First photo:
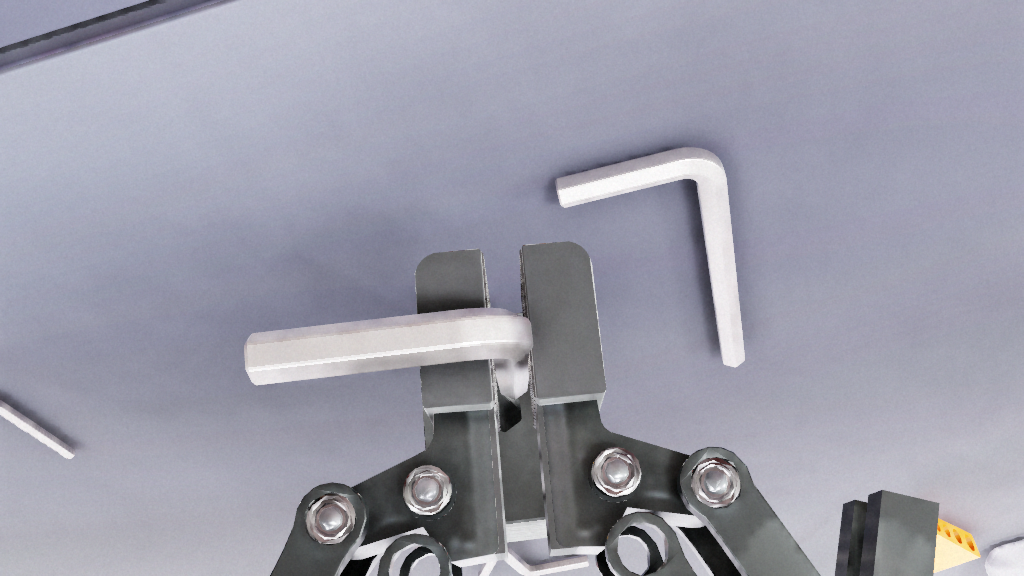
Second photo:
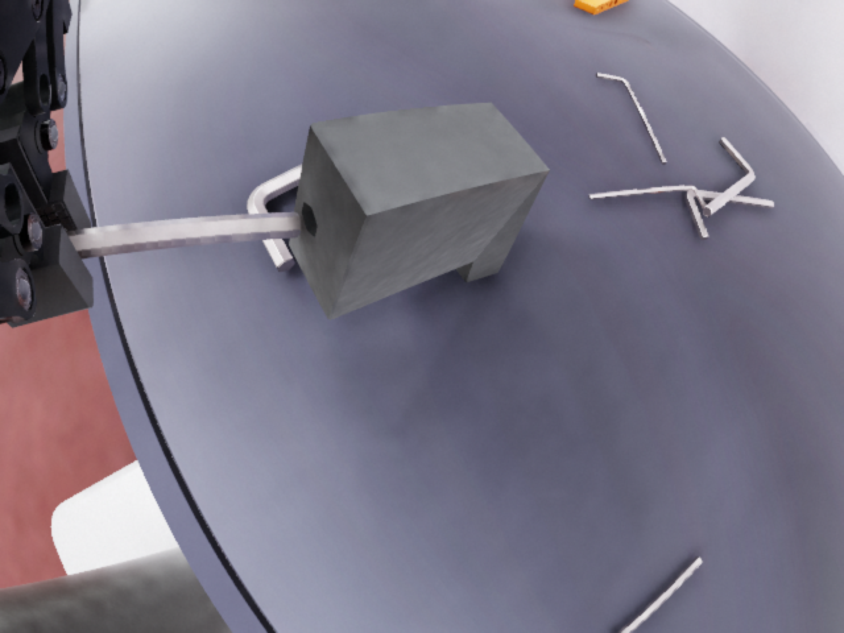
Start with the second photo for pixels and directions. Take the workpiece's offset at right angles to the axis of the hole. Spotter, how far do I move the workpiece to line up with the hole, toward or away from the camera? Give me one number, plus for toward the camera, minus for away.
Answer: +5.1 mm

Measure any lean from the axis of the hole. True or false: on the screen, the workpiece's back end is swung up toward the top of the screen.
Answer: True

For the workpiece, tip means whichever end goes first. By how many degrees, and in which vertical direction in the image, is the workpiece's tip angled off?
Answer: 14° down

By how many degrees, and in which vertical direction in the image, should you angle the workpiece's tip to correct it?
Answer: 14° up
